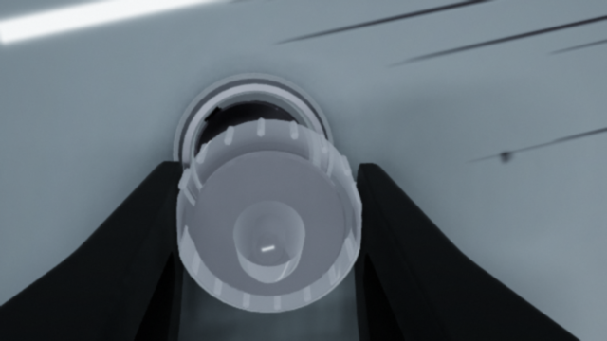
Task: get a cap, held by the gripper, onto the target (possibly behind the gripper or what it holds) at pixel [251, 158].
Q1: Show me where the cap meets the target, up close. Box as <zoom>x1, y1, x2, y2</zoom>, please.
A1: <zoom>110, 1, 450, 341</zoom>
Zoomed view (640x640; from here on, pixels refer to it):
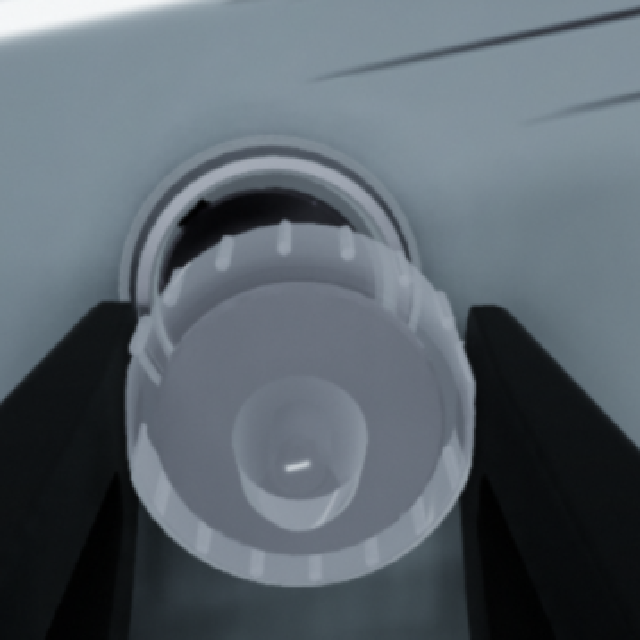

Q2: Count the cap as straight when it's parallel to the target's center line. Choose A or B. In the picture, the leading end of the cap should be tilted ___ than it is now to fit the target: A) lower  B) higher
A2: A

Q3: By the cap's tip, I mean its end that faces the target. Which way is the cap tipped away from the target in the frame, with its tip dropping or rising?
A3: rising

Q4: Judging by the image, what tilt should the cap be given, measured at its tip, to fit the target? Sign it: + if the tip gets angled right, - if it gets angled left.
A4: -3°

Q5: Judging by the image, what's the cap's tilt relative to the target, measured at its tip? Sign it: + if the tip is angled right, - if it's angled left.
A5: 3°

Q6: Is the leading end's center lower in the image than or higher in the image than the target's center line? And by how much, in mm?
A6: Lower, 7.6 mm

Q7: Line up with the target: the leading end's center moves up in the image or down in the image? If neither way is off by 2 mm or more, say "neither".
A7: Up

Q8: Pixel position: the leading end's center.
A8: [300, 382]

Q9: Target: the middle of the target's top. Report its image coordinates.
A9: [267, 296]

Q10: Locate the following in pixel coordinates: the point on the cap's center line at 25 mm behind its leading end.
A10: [299, 503]

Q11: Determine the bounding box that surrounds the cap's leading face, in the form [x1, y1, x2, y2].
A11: [131, 216, 468, 536]

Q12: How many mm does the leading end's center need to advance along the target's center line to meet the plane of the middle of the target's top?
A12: Can't tell exactly from nearly end-on: probably 0 to 8 mm. A look from the side would settle it.

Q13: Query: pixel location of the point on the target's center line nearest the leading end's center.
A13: [268, 300]

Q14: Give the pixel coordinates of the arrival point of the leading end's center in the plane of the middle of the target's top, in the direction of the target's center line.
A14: [298, 376]
